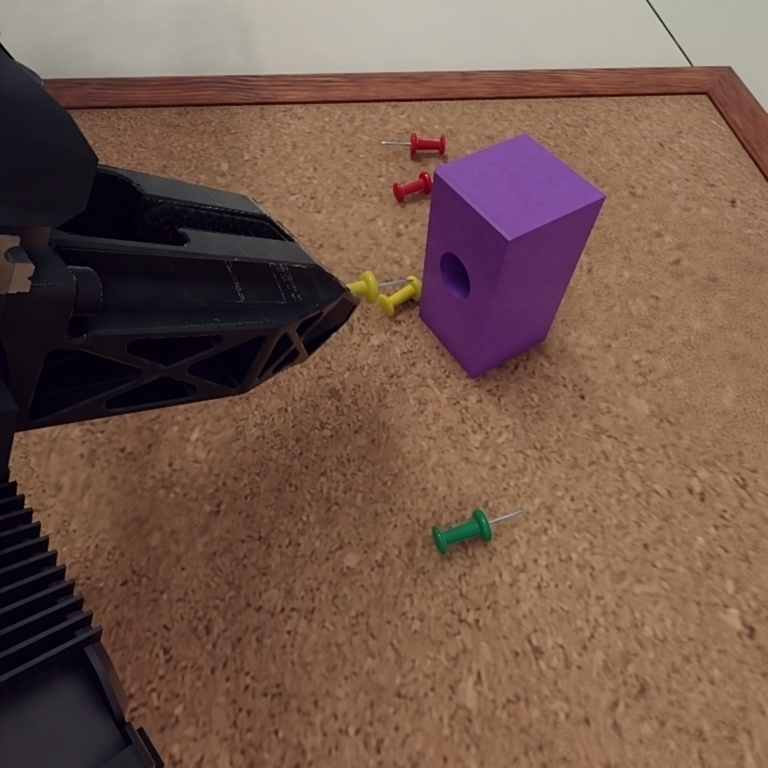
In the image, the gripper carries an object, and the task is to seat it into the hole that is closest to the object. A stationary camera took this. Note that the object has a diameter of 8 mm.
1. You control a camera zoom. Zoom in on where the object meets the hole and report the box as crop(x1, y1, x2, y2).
crop(320, 180, 490, 350)
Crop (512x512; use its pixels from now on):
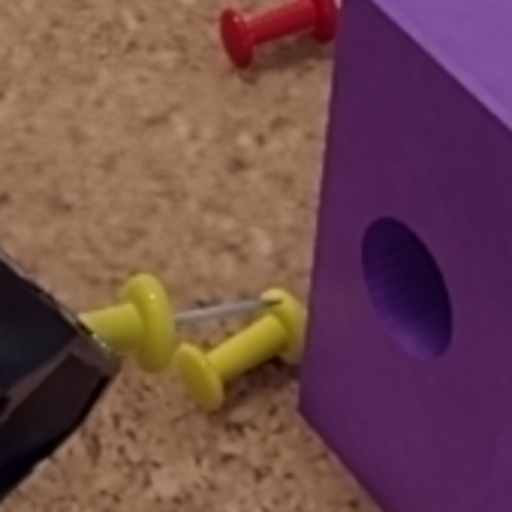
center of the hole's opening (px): (405, 289)
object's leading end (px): (285, 300)
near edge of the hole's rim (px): (442, 274)
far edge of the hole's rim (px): (372, 304)

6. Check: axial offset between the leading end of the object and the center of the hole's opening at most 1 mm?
no
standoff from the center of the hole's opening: 8.6 mm

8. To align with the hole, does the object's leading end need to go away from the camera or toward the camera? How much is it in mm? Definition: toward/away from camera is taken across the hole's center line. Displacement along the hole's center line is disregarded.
toward, 3.6 mm

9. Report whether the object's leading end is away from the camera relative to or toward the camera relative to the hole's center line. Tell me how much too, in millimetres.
away, 3.6 mm
